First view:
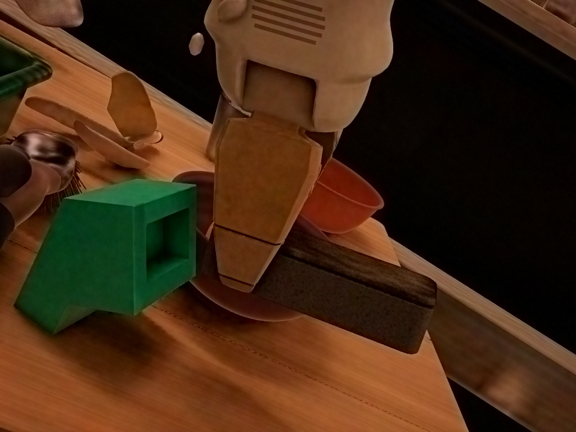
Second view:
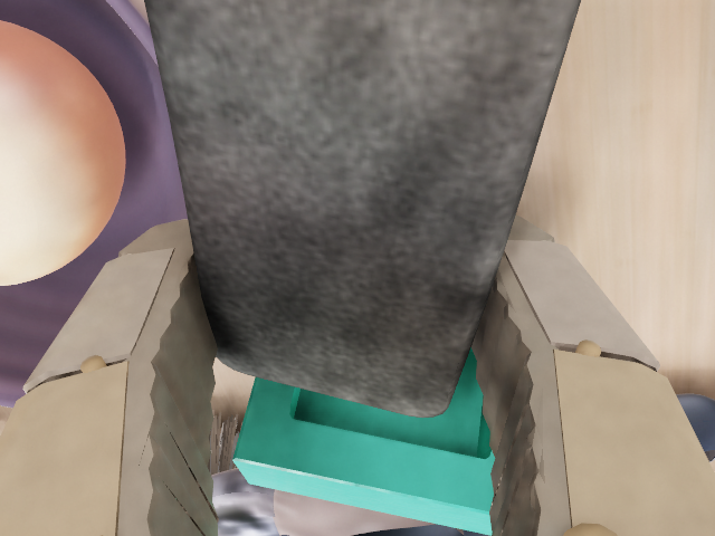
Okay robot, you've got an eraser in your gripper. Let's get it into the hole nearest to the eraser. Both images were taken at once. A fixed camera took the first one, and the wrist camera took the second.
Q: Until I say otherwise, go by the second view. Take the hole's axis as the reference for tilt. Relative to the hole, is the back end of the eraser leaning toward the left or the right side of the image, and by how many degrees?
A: Toward the left side, 4 degrees
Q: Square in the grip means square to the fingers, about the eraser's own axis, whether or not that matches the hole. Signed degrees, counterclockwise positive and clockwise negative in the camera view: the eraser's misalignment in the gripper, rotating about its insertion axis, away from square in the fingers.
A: -16°
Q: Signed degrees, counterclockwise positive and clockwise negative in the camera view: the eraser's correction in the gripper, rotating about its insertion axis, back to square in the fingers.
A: 16°
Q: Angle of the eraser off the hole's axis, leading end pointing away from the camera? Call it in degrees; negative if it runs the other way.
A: -14
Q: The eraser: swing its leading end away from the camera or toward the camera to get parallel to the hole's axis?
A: Away
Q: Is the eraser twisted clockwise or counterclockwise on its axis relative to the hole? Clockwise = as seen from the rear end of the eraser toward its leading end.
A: Clockwise
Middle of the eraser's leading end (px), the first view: (219, 238)
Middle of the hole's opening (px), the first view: (169, 243)
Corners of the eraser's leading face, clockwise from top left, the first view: (213, 219), (237, 209), (224, 255), (198, 271)
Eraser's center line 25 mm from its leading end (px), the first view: (257, 253)
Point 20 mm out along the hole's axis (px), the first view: (200, 247)
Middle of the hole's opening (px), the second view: (399, 373)
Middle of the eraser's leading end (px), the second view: (345, 337)
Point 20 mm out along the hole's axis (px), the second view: (410, 348)
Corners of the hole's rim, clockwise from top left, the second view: (317, 295), (503, 333), (491, 460), (287, 417)
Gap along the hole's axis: 2.5 cm
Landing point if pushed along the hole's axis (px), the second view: (341, 370)
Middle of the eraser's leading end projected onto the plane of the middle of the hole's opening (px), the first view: (181, 233)
